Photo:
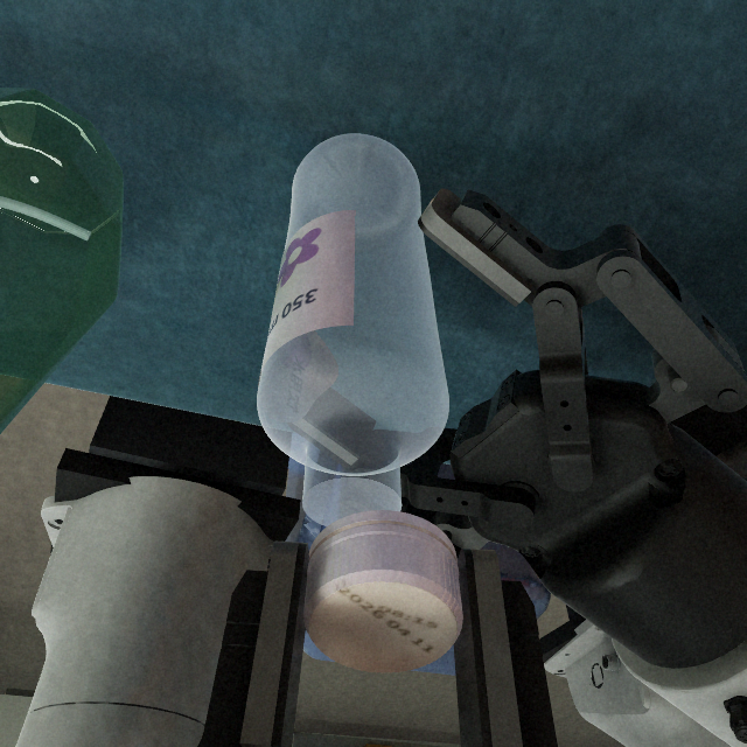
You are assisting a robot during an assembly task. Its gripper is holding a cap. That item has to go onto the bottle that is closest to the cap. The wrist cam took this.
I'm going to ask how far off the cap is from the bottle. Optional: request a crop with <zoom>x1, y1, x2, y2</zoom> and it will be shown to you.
<zoom>150, 377, 520, 747</zoom>
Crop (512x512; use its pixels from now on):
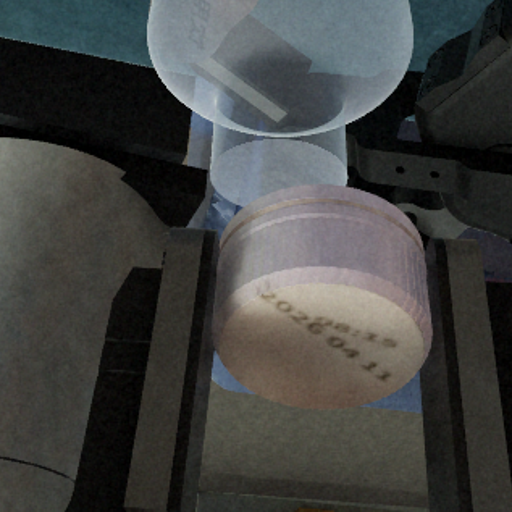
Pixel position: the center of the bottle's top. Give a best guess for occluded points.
(278, 178)
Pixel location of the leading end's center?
(321, 256)
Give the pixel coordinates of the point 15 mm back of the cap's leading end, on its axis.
(320, 339)
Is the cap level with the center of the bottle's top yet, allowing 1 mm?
no
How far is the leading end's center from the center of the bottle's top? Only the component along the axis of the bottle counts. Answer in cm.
1.9 cm
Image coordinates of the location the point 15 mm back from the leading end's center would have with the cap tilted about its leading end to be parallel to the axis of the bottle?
(322, 351)
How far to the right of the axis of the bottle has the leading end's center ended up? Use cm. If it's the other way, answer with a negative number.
0.7
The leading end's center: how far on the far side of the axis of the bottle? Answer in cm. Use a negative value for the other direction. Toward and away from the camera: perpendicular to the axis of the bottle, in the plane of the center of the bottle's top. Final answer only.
-0.7
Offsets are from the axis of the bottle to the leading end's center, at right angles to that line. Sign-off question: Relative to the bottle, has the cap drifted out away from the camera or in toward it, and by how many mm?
In toward the camera, 7 mm
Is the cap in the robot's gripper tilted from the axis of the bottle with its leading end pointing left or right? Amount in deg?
right, 1 degree
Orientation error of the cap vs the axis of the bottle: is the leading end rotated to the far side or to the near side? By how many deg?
far side, 13 degrees
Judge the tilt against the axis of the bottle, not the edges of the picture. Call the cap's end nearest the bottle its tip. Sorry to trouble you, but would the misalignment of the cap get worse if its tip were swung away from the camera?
Yes
